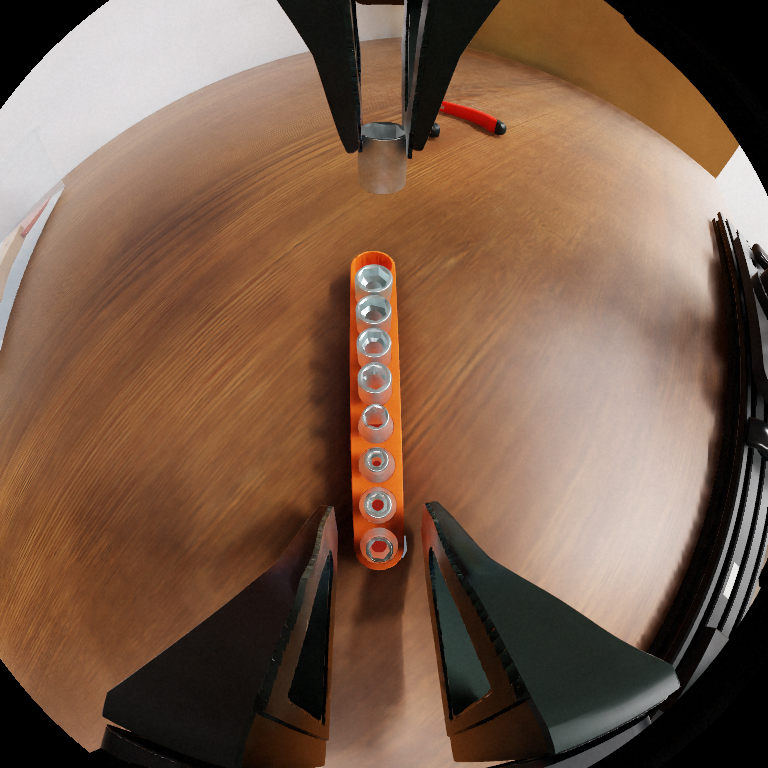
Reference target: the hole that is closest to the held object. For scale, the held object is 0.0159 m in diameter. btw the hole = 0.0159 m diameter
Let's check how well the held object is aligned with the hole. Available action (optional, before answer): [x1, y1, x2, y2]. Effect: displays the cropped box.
[270, 60, 510, 300]
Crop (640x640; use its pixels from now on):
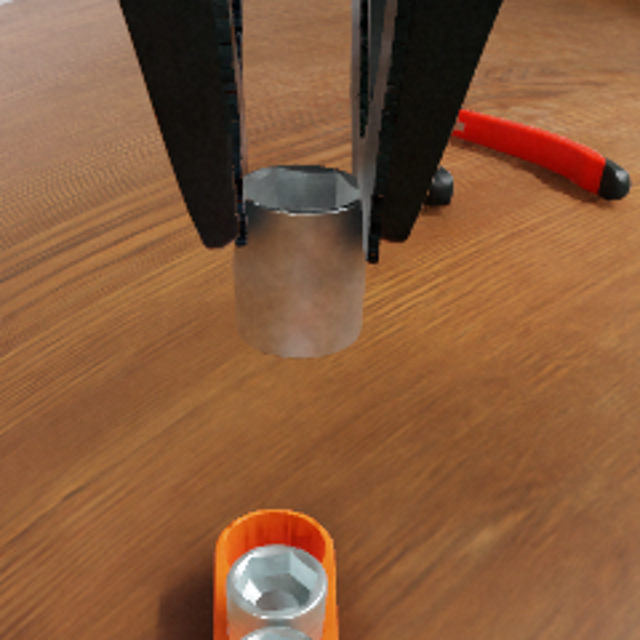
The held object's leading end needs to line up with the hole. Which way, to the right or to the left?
Left
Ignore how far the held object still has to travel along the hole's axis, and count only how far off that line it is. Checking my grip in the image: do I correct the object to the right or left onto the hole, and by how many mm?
Left, 3.0 mm
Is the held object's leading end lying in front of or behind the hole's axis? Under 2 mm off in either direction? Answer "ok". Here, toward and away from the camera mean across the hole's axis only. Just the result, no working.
Behind
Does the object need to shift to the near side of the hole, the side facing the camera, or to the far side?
near
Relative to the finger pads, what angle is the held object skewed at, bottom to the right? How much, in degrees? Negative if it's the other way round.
-1
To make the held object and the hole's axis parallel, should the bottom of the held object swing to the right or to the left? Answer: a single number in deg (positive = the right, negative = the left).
0
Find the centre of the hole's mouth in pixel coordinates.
(274,546)
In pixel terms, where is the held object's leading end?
(298,327)
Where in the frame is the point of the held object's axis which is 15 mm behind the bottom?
(301,226)
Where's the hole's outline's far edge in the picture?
(274,511)
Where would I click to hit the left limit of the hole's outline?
(223,546)
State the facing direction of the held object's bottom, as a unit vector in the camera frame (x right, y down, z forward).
[-0.03, 0.37, 0.93]
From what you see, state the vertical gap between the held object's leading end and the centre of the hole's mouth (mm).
39.8
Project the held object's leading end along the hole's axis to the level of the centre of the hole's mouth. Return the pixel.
(293,535)
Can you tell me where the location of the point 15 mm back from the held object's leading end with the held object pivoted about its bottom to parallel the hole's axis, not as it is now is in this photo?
(300,226)
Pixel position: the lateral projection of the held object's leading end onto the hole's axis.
(273,337)
